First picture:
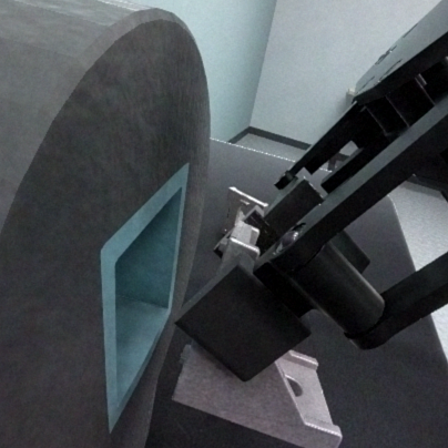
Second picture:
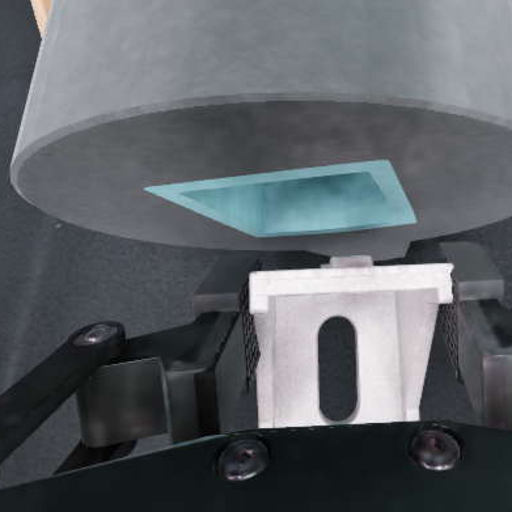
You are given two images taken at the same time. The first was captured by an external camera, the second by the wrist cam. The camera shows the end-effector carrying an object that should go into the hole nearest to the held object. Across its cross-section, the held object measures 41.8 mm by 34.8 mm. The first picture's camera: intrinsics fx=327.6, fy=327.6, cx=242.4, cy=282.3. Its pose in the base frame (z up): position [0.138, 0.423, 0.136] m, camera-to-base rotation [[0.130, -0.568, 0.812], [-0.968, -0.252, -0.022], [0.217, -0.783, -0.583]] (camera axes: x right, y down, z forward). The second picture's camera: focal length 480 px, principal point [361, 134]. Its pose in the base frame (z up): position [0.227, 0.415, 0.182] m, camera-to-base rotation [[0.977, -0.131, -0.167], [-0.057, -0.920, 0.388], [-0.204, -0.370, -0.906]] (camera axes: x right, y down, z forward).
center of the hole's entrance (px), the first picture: [150, 296]
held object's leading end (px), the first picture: [200, 300]
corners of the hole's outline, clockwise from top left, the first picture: [182, 184], [167, 313], [117, 414], [114, 261]
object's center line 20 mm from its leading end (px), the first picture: [272, 327]
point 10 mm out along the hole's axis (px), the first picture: [191, 307]
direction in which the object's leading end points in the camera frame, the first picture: [-0.94, -0.35, -0.05]
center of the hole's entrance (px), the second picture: [306, 209]
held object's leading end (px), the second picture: [341, 260]
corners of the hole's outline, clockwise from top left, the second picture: [176, 192], [368, 170], [402, 222], [267, 234]
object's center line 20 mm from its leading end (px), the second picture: [345, 364]
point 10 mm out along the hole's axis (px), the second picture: [307, 256]
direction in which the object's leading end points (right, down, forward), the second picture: [-0.05, -0.96, 0.29]
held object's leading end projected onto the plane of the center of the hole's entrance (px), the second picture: [340, 210]
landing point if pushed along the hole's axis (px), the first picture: [159, 290]
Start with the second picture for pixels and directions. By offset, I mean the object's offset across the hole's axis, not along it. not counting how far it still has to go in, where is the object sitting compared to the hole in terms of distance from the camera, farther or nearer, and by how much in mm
farther, 1 mm
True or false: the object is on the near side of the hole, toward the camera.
False
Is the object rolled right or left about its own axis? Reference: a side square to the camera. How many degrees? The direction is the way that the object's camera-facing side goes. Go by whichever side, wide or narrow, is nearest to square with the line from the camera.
6° right
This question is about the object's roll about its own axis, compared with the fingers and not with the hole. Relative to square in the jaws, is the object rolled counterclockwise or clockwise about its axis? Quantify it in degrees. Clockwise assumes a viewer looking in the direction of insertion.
9° clockwise
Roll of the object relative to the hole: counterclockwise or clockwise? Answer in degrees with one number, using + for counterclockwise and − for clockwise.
-20
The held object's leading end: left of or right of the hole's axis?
right
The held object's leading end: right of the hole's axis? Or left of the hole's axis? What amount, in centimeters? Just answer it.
0.7 cm right
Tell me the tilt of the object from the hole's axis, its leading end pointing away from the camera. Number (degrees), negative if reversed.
-6
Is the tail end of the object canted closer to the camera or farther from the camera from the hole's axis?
farther
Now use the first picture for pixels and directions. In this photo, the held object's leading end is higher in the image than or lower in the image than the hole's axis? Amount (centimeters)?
0.2 cm higher
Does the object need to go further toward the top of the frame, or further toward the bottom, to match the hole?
Further toward the bottom
